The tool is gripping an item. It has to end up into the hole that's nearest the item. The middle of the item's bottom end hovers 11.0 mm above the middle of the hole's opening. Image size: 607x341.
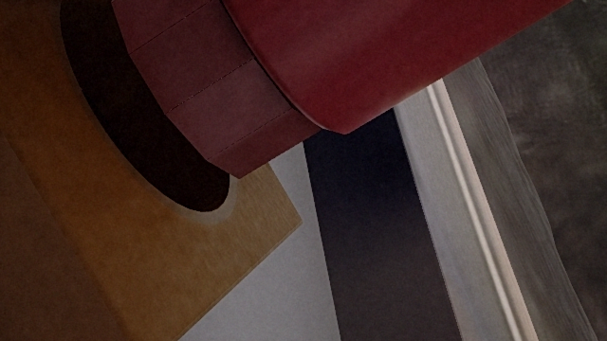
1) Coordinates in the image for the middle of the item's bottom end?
(187, 75)
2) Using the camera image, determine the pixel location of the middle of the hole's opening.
(151, 94)
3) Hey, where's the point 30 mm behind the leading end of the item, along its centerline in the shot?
(285, 13)
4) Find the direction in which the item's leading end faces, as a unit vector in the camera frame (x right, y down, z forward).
[-0.83, 0.49, 0.26]
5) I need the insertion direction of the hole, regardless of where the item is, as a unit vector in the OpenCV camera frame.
[-0.83, 0.47, 0.30]
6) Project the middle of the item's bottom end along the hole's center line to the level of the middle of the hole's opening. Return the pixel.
(154, 97)
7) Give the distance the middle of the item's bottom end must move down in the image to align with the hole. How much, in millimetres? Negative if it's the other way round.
-0.8
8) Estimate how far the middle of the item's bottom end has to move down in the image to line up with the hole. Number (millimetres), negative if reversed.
-0.8
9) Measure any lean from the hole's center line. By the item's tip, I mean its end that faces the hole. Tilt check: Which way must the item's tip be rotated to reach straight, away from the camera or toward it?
The tip must be rotated 2.7° away from the camera.
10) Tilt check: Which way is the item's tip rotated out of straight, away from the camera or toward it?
The tip is rotated 2.7° toward the camera.
